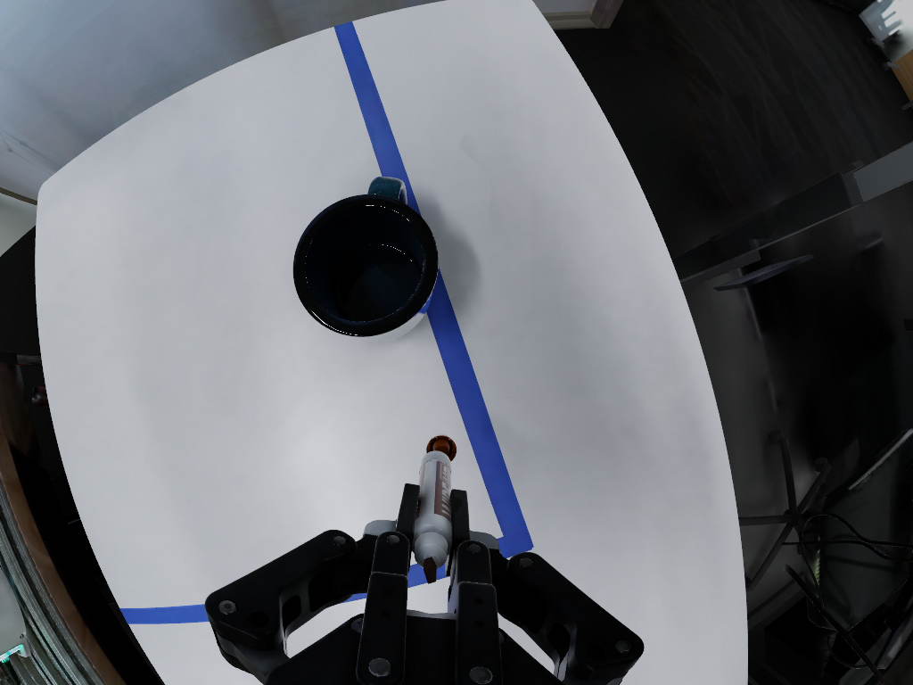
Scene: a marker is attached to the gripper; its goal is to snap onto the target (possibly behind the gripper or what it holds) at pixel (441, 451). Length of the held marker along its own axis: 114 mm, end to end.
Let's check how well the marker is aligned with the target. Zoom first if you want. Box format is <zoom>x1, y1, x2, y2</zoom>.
<zoom>390, 410, 490, 510</zoom>
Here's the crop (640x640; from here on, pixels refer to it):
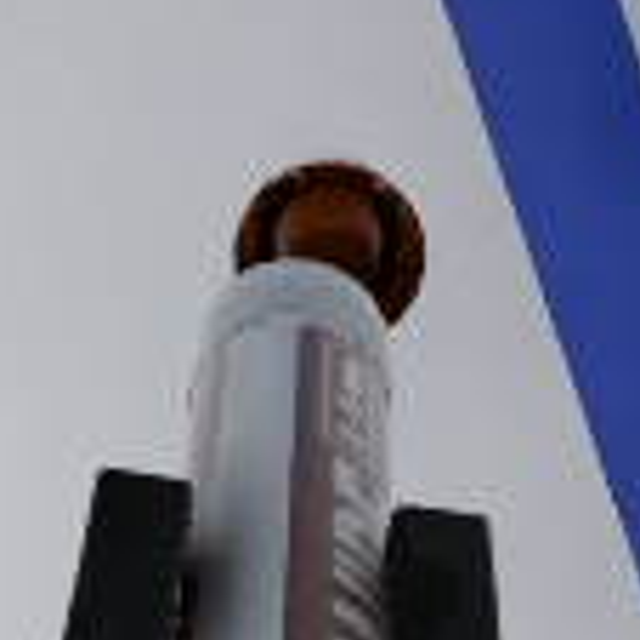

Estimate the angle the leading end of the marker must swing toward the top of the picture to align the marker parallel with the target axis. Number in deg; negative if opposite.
-8

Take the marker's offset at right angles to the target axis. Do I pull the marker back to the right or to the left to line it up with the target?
right

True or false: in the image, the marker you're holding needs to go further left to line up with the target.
False

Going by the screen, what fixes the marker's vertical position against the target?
Bring it higher

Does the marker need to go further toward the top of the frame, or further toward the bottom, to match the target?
Further toward the top

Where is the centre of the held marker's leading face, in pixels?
(293, 348)

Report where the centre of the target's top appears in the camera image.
(331, 266)

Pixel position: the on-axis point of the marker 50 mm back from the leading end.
(280, 577)

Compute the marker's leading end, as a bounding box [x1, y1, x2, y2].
[198, 258, 389, 436]

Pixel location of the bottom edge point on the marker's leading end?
(294, 436)

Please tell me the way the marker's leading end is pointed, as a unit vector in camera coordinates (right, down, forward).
[-0.03, -0.06, 1.00]

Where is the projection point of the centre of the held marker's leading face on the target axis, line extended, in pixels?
(332, 278)

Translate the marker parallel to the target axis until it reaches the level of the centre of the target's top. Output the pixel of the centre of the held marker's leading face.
(293, 335)
